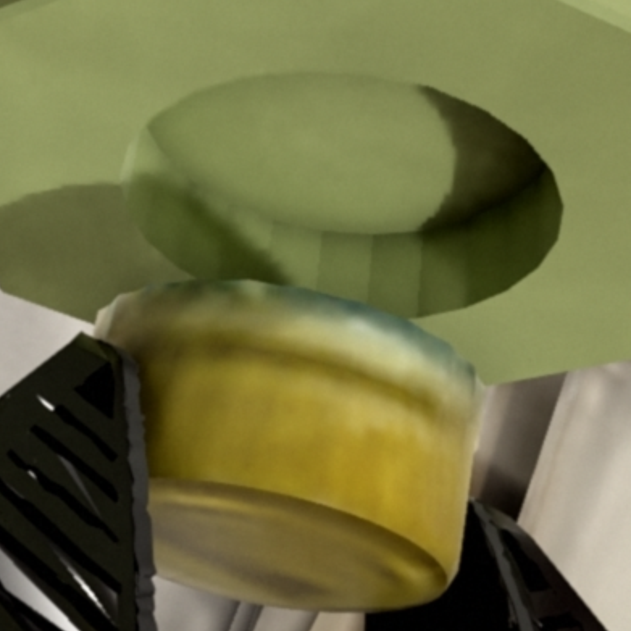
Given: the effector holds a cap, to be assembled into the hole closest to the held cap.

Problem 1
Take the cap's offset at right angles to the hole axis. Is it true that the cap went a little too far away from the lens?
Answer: Yes

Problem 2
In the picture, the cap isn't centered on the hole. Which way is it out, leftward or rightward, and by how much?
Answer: Leftward, 2.4 mm

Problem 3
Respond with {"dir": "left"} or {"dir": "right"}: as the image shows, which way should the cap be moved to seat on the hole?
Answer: {"dir": "right"}

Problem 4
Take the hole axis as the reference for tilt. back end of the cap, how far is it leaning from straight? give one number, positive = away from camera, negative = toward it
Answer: +7°

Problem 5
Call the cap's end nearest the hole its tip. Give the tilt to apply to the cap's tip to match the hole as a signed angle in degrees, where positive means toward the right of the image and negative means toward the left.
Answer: -4°

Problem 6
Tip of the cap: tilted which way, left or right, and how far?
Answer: 4° to the right
